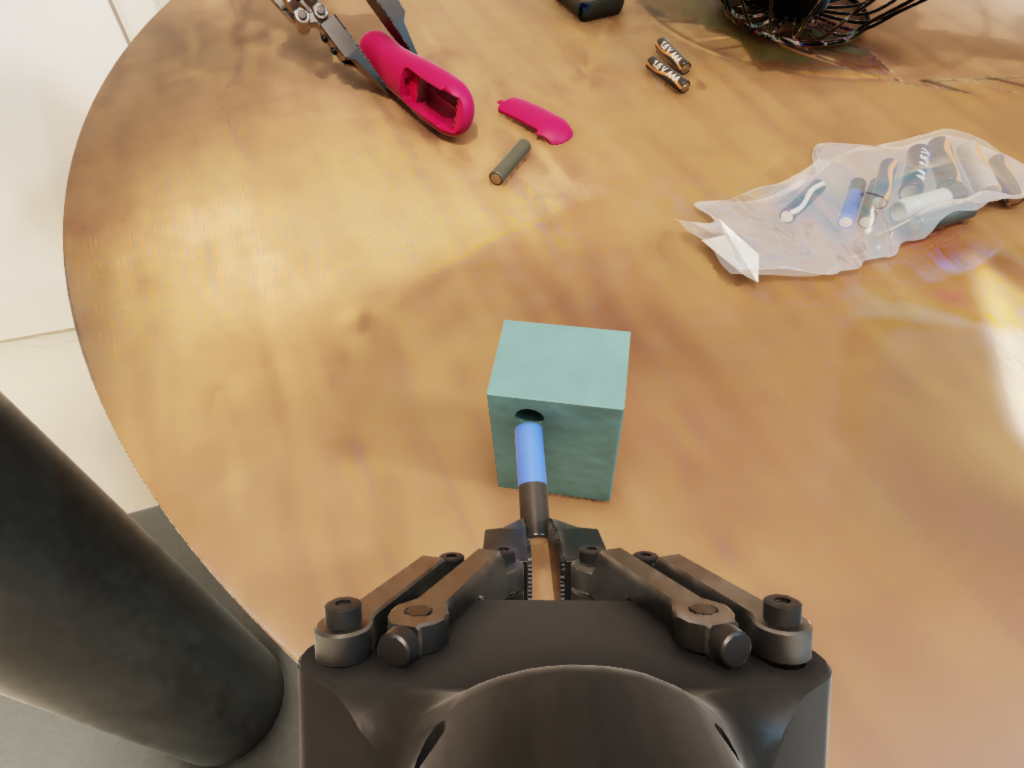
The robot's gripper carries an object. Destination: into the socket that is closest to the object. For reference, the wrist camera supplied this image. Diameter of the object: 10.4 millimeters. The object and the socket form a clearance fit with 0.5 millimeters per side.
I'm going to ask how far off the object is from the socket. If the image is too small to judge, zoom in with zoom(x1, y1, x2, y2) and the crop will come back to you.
zoom(450, 370, 600, 520)
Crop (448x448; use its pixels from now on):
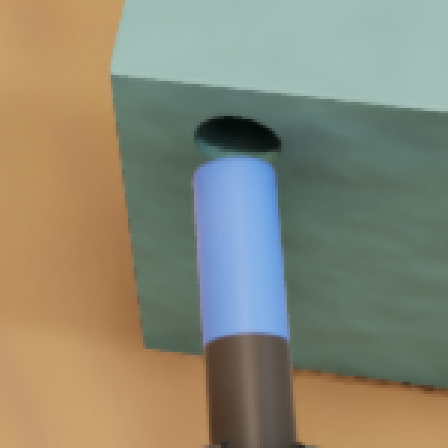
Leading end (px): [233, 166]
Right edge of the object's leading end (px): [273, 165]
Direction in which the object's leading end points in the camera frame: [-0.05, -0.87, 0.49]
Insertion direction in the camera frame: [0.17, -0.79, 0.59]
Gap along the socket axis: 3.5 mm
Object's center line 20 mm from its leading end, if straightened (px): [207, 302]
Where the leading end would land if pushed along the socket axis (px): [237, 143]

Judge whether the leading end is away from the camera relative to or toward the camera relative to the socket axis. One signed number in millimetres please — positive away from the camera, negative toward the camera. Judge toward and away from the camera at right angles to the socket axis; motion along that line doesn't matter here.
0.3

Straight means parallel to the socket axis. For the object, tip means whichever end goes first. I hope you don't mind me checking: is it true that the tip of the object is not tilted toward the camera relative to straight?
No

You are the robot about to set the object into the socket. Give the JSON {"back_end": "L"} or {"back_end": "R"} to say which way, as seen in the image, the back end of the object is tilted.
{"back_end": "R"}

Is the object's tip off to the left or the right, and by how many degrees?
The left, 13°

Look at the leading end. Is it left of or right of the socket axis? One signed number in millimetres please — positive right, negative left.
0.0
